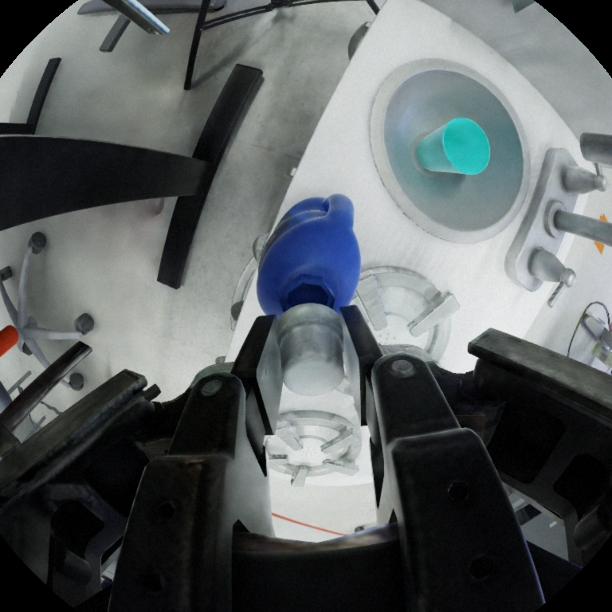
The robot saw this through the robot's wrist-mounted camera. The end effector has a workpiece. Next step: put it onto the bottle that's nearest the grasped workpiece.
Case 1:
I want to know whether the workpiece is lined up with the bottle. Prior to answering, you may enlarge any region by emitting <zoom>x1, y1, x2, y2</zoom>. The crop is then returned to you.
<zoom>260, 260, 400, 400</zoom>
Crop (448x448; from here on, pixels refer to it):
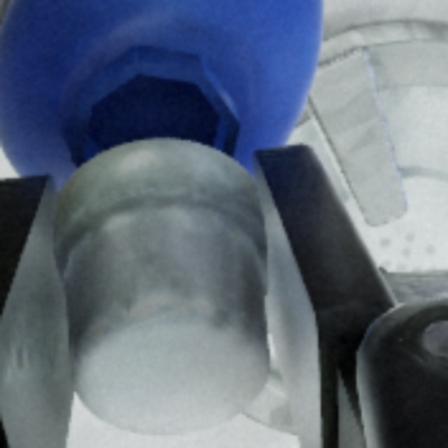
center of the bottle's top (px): (155, 143)
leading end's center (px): (158, 223)
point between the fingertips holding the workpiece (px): (161, 241)
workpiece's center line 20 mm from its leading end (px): (169, 354)
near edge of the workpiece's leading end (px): (156, 133)
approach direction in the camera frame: [-0.01, -0.41, 0.91]
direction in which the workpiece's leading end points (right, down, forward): [-0.04, -0.56, 0.82]
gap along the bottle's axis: 2.9 mm
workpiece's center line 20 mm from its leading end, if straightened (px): (162, 326)
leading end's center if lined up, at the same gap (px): (155, 153)
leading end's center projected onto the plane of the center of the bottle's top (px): (158, 211)
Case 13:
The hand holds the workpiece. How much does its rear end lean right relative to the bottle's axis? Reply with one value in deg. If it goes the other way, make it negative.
2
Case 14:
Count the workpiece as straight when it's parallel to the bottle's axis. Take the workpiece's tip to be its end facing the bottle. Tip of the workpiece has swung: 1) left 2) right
1
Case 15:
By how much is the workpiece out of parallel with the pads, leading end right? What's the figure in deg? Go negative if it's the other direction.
-1
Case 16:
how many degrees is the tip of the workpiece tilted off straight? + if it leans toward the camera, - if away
+10°
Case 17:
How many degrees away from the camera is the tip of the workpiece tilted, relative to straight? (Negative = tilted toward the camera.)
-10°
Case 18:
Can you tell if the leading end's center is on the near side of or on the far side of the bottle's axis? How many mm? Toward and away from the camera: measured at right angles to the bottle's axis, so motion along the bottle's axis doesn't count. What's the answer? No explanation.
far side, 8.8 mm
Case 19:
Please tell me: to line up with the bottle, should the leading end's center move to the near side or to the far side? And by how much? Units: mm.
near side, 8.8 mm
